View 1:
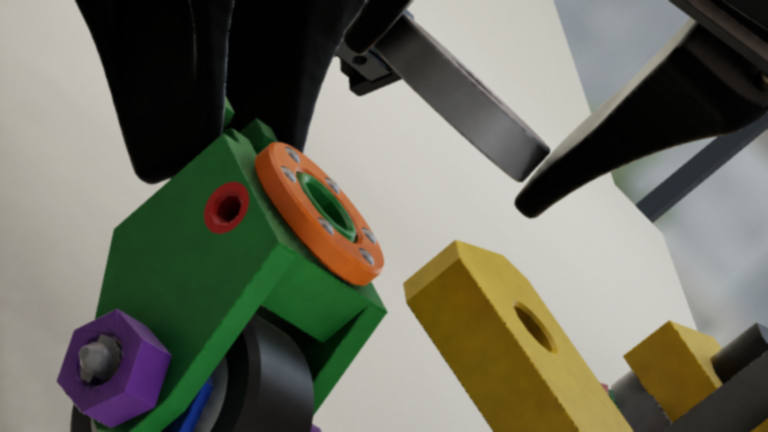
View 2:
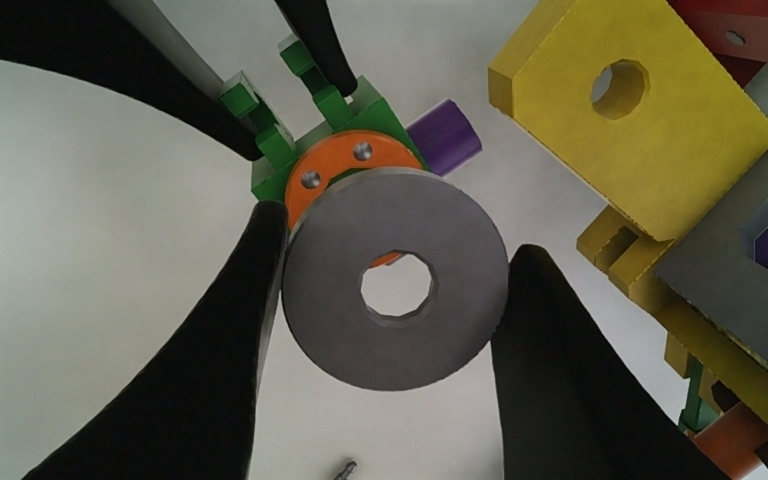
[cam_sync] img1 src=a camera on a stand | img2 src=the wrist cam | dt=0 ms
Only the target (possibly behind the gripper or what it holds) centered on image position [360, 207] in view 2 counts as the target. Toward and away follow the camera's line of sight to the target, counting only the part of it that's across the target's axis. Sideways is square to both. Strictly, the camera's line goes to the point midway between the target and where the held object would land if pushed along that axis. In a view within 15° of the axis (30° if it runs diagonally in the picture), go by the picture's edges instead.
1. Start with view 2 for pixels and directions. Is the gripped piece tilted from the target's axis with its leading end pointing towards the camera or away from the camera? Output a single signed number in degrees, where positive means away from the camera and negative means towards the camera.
10
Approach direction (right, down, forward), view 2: [-0.19, -0.42, 0.89]

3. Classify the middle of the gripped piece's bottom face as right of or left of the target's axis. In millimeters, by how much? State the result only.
Right, 0.5 mm

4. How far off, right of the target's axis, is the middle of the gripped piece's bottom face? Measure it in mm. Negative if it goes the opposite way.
0.5
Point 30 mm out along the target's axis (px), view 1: [427, 121]

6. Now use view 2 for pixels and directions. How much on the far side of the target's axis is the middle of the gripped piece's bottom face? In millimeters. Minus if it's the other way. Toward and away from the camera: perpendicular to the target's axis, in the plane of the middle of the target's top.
2.1
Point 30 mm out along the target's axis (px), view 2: [381, 256]
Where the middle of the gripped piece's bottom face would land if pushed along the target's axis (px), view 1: [335, 209]
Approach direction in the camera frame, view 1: [-0.74, 0.63, 0.22]

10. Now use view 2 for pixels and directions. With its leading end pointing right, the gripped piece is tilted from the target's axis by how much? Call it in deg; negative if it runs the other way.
1

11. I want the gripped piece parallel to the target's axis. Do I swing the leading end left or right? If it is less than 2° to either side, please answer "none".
none
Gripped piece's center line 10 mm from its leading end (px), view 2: [397, 288]
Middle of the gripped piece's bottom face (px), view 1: [446, 114]
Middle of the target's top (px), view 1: [332, 203]
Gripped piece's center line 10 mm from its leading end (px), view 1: [476, 83]
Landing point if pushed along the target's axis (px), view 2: [365, 213]
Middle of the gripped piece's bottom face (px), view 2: [391, 272]
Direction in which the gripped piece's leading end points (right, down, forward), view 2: [-0.12, -0.27, 0.96]
